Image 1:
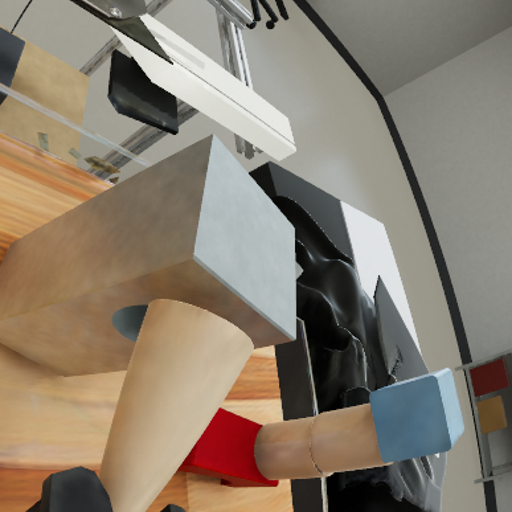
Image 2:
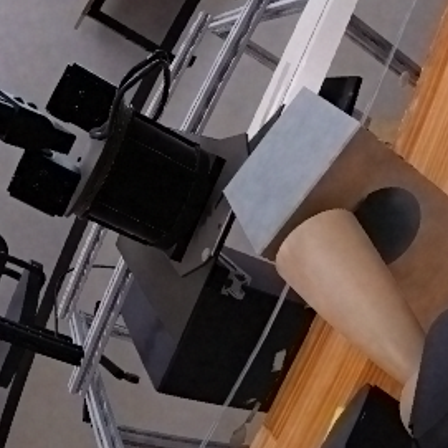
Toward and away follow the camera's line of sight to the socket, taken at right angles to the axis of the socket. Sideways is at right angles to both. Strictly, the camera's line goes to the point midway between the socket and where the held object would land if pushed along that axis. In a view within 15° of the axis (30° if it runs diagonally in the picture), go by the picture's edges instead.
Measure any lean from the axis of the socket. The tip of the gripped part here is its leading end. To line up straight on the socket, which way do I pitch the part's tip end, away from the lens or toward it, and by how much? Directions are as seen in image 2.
Away from the lens, 16.9°
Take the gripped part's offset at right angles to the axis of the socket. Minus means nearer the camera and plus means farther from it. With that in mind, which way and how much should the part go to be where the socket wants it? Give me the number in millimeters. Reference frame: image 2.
+19.1 mm
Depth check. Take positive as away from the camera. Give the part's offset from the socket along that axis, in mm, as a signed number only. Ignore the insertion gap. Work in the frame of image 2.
-19.1
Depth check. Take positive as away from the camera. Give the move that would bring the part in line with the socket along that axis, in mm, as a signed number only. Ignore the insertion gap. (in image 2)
+19.1
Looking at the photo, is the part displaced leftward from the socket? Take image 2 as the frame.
Yes
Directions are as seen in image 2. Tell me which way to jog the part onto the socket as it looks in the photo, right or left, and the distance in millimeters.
Right, 15.2 millimeters
